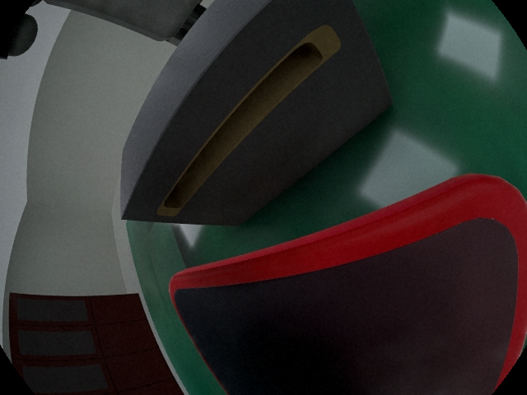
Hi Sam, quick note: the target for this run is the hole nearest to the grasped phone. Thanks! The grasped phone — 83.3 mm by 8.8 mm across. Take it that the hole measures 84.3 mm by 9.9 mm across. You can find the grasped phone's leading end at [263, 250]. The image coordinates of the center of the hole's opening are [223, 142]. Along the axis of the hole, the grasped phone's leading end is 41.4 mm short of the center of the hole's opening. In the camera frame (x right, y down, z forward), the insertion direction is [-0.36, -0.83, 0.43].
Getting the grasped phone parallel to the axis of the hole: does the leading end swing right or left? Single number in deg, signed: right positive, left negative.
0
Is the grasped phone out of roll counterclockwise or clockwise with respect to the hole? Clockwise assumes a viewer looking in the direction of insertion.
counterclockwise
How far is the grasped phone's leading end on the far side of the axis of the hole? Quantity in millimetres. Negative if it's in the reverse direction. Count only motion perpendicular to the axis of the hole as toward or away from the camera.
-14.8
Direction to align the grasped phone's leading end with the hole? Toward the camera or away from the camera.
away
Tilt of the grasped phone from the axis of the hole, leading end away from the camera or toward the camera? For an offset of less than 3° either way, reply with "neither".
toward
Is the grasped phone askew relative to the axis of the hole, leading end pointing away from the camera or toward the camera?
toward
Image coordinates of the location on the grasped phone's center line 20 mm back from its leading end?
[301, 339]
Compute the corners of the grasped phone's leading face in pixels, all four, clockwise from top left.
[164, 276], [186, 267], [472, 164], [496, 163]
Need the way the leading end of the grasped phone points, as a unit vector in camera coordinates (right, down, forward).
[-0.37, -0.92, 0.12]
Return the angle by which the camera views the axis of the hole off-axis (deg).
46
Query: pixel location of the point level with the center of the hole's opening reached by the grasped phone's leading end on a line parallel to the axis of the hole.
[211, 109]
